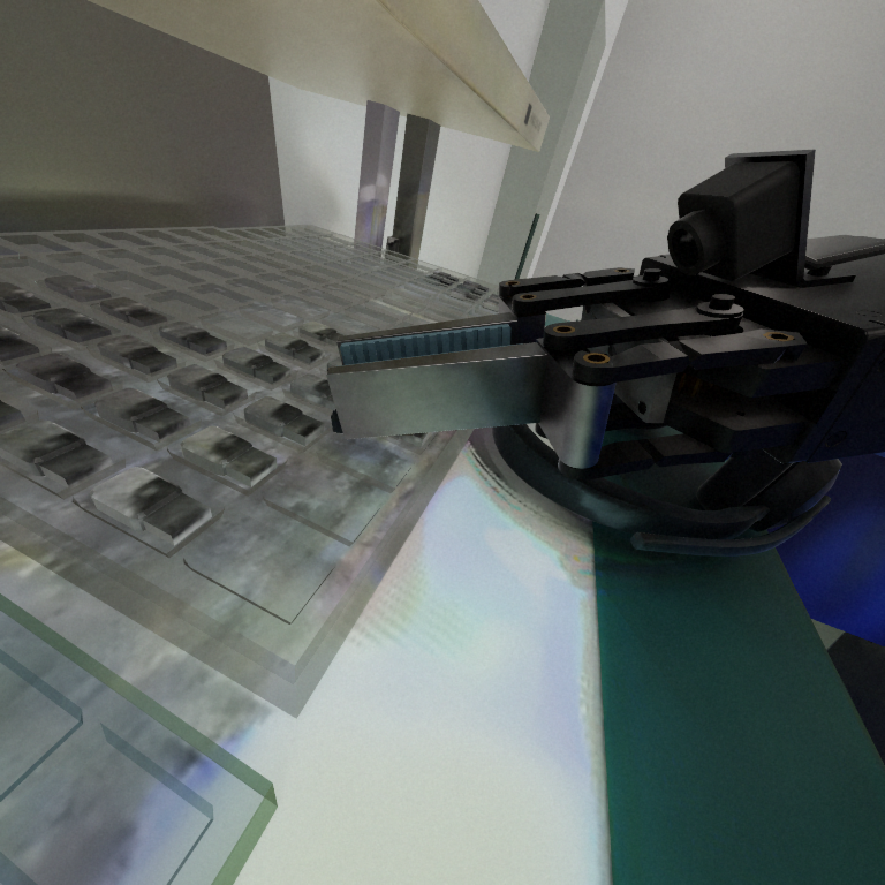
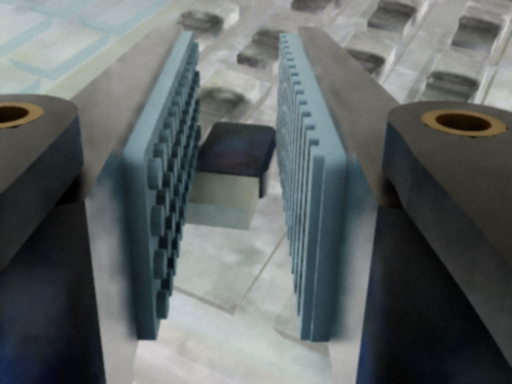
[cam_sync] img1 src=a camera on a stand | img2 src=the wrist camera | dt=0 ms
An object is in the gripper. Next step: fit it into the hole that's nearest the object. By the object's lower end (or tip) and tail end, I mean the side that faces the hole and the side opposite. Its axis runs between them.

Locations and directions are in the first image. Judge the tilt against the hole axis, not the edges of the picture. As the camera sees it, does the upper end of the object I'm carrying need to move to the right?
Yes
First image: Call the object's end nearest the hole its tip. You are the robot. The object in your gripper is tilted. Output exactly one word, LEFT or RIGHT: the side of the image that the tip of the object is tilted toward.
RIGHT
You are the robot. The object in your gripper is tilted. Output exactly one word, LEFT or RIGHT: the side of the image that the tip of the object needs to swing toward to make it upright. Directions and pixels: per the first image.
LEFT
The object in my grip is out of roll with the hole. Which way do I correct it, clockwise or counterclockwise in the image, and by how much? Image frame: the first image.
Clockwise, by 17°.
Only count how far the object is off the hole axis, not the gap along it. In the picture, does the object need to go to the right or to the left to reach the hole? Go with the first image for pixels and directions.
It needs to go to the left.
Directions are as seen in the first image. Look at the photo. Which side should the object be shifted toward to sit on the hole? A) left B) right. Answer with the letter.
A
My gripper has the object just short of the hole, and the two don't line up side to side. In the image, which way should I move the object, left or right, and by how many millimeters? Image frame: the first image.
Left, 2 mm
